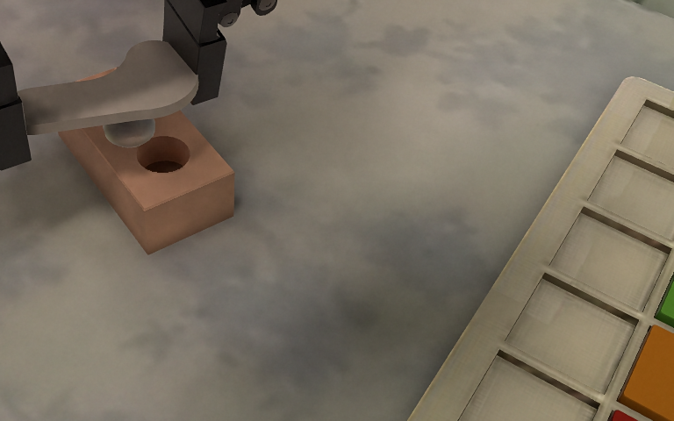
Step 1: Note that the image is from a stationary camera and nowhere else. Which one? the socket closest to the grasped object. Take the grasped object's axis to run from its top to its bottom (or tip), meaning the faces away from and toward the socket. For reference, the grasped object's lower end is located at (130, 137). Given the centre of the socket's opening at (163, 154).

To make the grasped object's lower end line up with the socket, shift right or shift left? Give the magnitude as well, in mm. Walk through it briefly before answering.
Bottom at (130, 137), socket at (163, 154)
Gap along the axis ≈ 12.3 mm
Pushed straight in, it lands at (134, 171)
Its miss has a component of 30.6 px left
Scale that way ≈ 3.89 px/mm
Offset = 30.6 / 3.89 = 7.9 mm
So: right, 7.9 mm

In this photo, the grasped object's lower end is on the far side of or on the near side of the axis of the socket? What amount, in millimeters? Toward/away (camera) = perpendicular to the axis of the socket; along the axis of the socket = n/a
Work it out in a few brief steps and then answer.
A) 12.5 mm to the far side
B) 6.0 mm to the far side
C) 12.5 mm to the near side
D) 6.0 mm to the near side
Bottom at (130, 137), socket at (163, 154)
Gap along the axis ≈ 12.3 mm
Pushed straight in, it lands at (134, 171)
Its miss has a component of 16.0 px to the near side
Scale that way ≈ 2.68 px/mm
Offset = 16.0 / 2.68 = 6.0 mm
So: D

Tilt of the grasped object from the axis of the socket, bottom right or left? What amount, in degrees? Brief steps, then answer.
Bottom at (130, 137)
10 mm back along its center line: (126, 106)
If it were straight, that would be at (127, 106)
The difference has a component of 1.1 px left
At about 4.26 px/mm, that's 1.1 / 4.26 = 0.3 mm
Its top leans asin(0.3 / 10) = 2° that way, so its bottom points right
So: right, 2°

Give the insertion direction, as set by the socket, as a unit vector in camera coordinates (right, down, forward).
[-0.10, 0.67, 0.73]

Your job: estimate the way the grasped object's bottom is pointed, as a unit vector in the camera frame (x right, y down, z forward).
[-0.08, 0.68, 0.73]

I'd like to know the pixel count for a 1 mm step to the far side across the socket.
2.6
